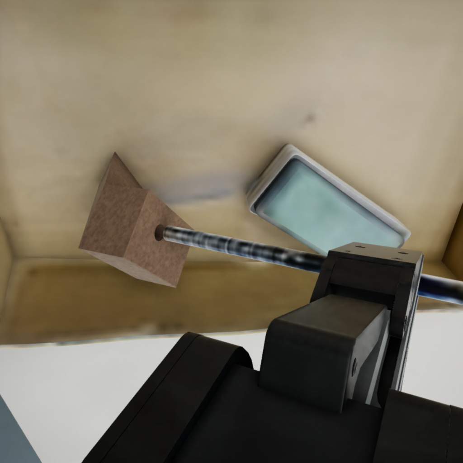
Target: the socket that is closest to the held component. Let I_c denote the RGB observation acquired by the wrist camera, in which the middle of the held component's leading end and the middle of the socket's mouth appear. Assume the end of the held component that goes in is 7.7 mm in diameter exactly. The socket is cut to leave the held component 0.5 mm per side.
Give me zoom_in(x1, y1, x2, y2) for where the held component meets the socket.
zoom_in(120, 170, 220, 270)
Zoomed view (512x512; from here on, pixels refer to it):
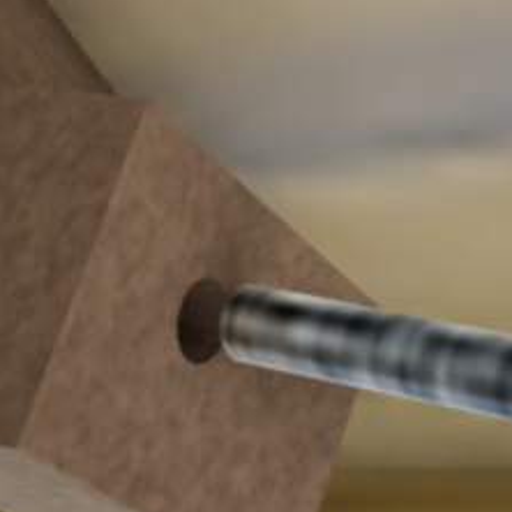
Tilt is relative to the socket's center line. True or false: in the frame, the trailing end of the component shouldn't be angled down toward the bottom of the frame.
True
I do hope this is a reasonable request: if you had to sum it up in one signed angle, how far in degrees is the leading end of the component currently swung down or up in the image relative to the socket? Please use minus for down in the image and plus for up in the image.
+1.5°
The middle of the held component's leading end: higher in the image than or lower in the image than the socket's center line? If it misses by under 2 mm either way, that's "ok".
ok
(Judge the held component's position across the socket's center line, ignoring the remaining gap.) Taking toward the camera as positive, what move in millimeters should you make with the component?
1.5 mm
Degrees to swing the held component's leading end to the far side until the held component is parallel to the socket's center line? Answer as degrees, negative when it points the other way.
-3.9
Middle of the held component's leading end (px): [238, 321]
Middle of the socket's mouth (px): [203, 320]
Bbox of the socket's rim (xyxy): [177, 277, 229, 364]
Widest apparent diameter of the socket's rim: 88 px
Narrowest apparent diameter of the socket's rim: 51 px
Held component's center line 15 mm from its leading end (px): [359, 346]
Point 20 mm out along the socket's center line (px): [373, 350]
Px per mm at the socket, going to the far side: 5.8
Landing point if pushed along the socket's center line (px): [213, 316]
